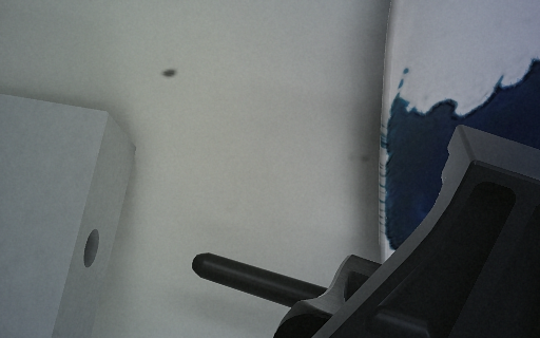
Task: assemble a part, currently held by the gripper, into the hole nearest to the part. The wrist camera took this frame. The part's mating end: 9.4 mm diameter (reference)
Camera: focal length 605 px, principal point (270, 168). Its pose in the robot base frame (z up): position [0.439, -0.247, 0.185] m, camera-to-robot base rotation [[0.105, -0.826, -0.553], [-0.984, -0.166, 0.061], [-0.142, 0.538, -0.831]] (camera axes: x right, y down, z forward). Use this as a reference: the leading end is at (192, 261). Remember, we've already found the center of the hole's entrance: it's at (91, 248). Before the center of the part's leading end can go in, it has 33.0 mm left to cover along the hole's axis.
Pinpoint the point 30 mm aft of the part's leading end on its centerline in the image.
(282, 289)
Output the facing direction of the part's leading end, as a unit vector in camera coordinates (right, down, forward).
[-0.95, -0.30, 0.00]
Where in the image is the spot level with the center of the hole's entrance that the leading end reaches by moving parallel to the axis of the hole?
(92, 243)
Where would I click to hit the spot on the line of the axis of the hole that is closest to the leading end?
(191, 266)
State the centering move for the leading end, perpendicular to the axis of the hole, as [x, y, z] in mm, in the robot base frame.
[-1.3, 0.0, 1.0]
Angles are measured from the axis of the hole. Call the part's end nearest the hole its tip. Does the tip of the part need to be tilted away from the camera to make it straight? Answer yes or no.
yes
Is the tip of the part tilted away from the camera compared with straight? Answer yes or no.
no
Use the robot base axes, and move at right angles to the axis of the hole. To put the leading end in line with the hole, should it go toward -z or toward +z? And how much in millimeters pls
+z, 1 mm
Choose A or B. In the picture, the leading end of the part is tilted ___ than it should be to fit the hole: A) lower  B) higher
B
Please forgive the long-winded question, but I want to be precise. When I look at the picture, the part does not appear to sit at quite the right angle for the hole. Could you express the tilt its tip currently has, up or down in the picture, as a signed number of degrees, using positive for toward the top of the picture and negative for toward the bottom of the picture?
+7°
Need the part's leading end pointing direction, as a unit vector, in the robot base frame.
[0.15, 0.99, -0.03]
